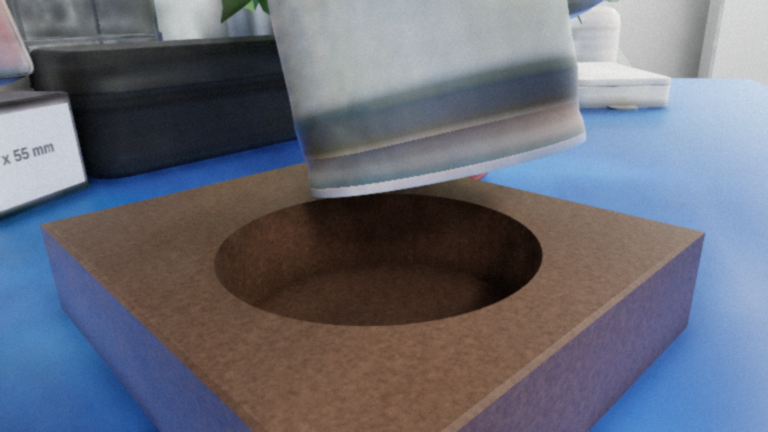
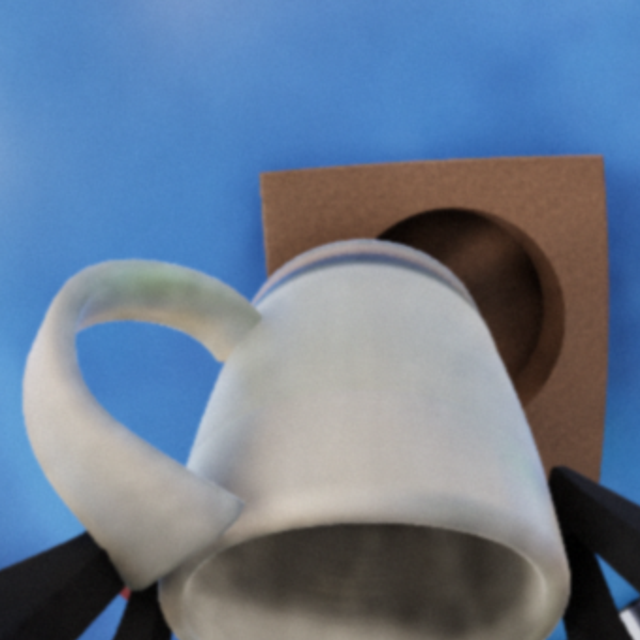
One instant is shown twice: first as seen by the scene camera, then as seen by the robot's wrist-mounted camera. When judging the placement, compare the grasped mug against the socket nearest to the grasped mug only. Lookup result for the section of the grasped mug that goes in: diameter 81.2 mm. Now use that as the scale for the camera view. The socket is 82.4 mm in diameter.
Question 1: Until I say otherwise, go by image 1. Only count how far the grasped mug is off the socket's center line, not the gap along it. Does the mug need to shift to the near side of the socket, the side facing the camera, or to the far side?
near

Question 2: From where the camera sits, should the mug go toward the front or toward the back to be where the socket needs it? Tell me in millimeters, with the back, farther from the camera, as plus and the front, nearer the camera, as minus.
-27.2 mm

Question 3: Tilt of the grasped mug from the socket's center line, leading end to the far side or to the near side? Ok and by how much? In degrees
Near side, 10°

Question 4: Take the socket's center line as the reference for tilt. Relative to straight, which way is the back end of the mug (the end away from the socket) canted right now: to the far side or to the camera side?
Far side

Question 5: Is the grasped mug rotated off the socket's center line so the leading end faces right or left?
Right
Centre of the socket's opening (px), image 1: [378, 241]
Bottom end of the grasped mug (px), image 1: [443, 164]
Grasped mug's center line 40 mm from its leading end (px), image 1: [417, 27]
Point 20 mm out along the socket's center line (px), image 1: [375, 167]
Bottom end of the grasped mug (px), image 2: [362, 357]
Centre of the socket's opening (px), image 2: [454, 326]
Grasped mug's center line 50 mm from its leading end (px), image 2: [367, 457]
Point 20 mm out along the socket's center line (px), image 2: [465, 339]
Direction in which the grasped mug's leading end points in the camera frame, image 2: [0.01, -0.36, 0.93]
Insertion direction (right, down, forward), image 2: [0.03, -0.11, 0.99]
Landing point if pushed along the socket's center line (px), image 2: [363, 348]
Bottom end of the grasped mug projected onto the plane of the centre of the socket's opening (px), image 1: [443, 206]

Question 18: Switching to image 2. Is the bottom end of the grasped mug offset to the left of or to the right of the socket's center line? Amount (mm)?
Left, 32.0 mm

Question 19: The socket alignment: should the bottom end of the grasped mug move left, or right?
Right
